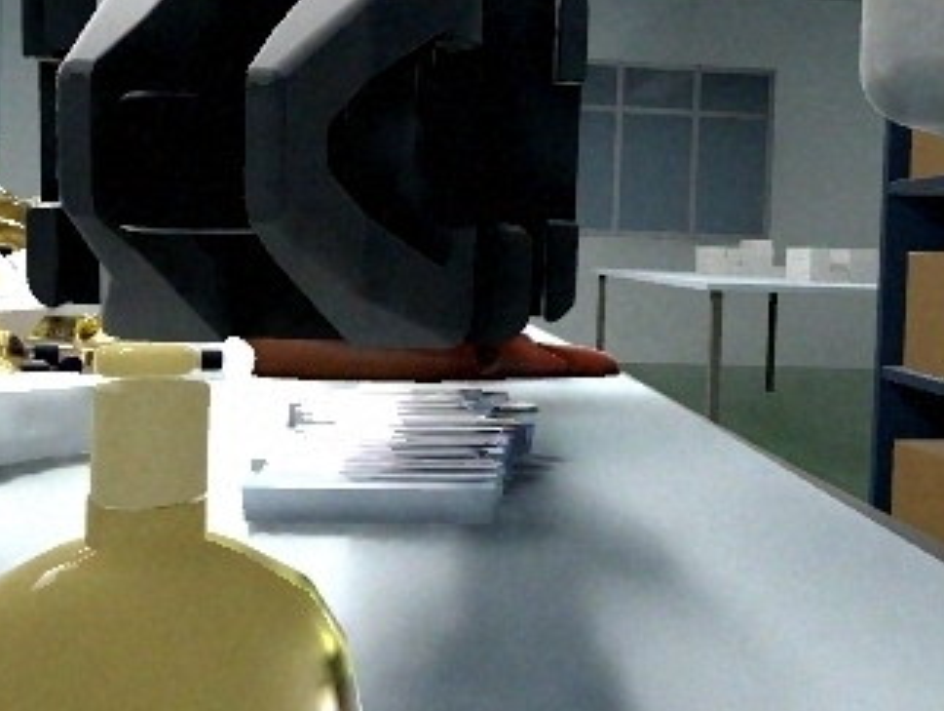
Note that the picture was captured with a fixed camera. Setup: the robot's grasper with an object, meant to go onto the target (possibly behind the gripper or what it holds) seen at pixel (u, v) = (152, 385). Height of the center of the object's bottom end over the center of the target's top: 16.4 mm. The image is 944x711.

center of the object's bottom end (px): (193, 229)
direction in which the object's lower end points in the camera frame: [-0.04, 1.00, 0.09]
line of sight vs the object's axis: 86 degrees
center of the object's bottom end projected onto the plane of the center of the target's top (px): (188, 382)
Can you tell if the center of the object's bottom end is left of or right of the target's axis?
right
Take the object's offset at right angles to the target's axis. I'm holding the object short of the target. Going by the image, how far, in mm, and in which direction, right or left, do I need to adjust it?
3.6 mm, left
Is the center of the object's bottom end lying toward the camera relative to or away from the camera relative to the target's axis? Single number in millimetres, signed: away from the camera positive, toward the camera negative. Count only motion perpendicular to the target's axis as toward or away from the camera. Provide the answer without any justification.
2.0
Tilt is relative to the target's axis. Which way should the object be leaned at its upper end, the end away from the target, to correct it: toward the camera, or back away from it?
Back away from it
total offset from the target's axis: 4.1 mm
